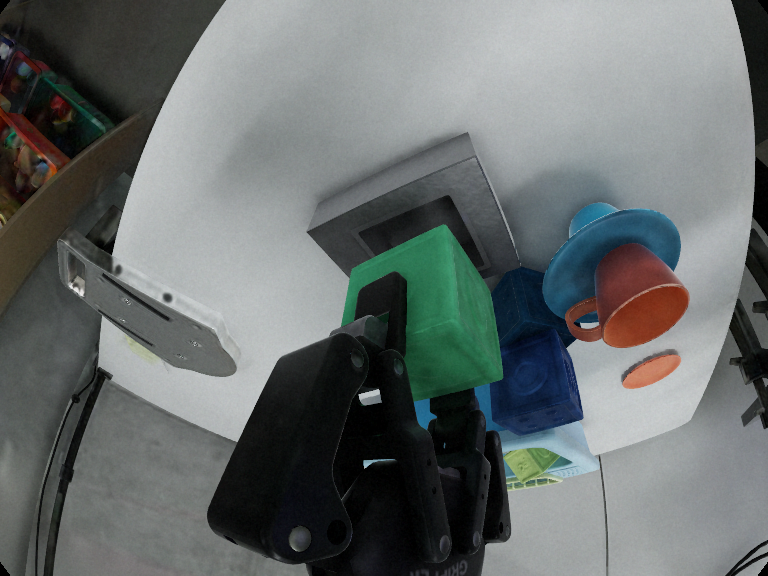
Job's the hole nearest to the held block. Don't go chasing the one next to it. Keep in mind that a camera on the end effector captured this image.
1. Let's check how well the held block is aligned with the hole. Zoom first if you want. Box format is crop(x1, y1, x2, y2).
crop(250, 120, 540, 410)
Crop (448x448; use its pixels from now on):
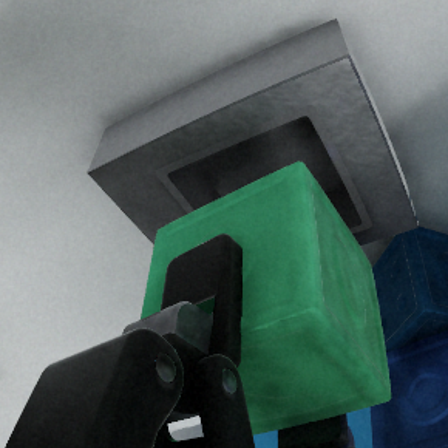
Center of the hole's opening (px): [268, 199]
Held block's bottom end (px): [268, 245]
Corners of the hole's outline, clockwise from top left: [164, 174], [308, 114], [363, 224], [238, 264]
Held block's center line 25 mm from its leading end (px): [269, 306]
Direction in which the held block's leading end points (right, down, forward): [0.06, -0.74, 0.66]
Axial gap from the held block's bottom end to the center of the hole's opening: 27.6 mm
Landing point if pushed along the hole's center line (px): [268, 191]
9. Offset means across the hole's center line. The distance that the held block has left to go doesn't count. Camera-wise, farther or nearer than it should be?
Nearer
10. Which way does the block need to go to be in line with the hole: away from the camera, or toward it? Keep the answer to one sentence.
It needs to go away from the camera.
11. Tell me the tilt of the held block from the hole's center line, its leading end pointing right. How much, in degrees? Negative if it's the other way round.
-1
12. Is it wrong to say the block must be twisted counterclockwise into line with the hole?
Yes
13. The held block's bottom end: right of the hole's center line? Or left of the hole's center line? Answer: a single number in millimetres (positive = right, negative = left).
-0.2
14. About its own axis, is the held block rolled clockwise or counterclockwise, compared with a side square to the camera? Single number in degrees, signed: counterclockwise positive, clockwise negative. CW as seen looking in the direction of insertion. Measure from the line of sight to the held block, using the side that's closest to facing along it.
+29
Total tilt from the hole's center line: 2°
